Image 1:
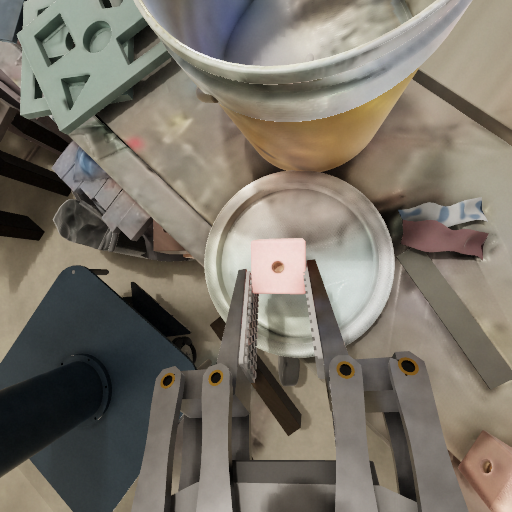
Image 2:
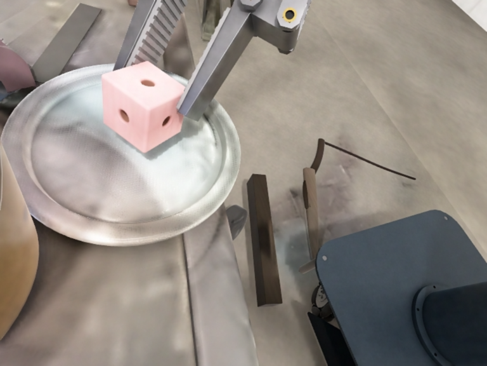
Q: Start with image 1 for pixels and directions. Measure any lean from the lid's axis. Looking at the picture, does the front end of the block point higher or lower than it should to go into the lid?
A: higher

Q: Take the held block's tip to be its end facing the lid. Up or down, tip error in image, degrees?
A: Up 10°

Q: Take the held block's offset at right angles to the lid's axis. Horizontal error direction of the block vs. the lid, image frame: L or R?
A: L

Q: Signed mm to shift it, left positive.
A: -6.9 mm

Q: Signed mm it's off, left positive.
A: 6.9 mm

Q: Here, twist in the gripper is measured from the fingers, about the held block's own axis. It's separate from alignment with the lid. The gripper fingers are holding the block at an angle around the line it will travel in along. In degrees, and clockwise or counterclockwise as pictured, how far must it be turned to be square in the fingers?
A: 8 degrees, counterclockwise

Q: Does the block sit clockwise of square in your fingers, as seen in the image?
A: Yes

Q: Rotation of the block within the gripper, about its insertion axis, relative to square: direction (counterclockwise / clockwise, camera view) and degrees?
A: clockwise, 8°
